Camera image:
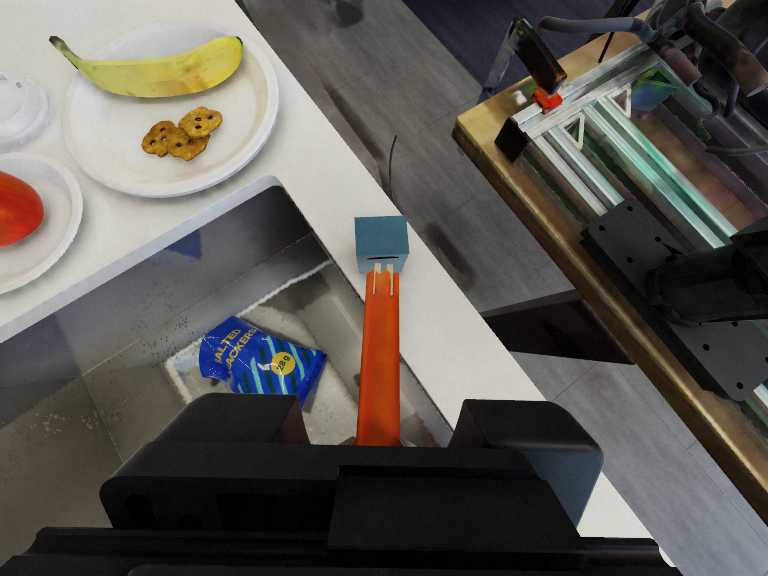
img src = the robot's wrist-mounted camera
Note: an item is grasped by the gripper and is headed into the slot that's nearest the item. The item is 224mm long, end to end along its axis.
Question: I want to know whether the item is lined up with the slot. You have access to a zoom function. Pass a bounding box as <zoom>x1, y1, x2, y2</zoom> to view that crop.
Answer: <zoom>300, 240, 450, 390</zoom>
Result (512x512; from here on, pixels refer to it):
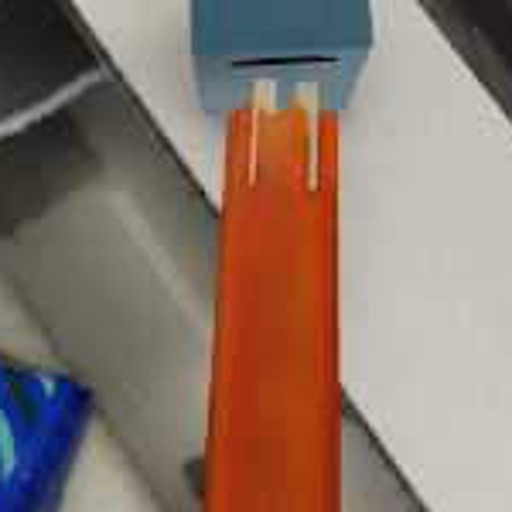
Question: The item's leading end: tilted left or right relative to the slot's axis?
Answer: right
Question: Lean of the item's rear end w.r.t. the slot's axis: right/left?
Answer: left
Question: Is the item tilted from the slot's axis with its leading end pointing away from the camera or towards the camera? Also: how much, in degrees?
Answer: away, 17 degrees
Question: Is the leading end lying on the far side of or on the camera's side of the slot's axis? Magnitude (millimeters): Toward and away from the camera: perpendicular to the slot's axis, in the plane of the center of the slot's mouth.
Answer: Can't tell exactly from this view: probably between 10.0 mm to the camera's side and 1.0 mm to the far side. A closer look or another angle would help.
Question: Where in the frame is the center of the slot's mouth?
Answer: (283, 60)
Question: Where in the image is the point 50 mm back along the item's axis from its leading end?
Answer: (279, 284)
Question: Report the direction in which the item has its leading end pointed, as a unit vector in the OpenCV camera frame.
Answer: [0.03, -0.88, 0.47]
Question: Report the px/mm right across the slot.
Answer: 4.1
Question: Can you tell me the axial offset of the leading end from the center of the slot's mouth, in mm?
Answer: 7.1 mm
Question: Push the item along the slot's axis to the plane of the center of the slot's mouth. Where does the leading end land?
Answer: (283, 55)
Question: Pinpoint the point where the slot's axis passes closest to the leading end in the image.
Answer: (285, 88)
